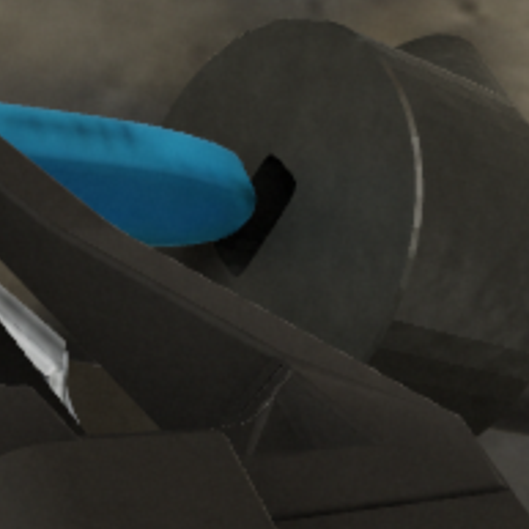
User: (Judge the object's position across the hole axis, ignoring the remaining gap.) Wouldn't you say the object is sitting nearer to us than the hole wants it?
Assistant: No

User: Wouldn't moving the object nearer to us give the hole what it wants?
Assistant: Yes

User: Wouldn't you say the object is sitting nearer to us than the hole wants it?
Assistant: No

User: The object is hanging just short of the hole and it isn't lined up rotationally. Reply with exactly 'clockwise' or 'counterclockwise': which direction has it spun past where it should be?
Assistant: clockwise

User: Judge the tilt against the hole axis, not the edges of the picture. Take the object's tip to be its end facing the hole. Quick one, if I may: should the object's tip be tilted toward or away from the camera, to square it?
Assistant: Toward

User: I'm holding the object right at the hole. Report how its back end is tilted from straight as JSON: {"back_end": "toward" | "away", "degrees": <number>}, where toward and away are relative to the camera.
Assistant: {"back_end": "toward", "degrees": 2}

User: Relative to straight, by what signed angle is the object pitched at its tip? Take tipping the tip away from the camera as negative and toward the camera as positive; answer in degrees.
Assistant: -2°

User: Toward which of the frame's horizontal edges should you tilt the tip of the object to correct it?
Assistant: Toward the bottom edge

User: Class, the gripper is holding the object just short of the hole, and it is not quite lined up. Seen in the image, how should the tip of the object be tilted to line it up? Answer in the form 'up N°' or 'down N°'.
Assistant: down 6°

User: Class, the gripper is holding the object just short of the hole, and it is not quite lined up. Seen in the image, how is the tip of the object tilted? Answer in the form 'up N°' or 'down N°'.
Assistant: up 6°

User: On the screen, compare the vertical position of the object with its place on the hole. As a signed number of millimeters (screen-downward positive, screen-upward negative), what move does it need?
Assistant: +1 mm

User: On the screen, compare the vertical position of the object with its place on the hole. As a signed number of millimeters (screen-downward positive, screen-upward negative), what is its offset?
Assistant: -1 mm

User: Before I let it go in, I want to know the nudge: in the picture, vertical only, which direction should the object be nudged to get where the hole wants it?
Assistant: Down
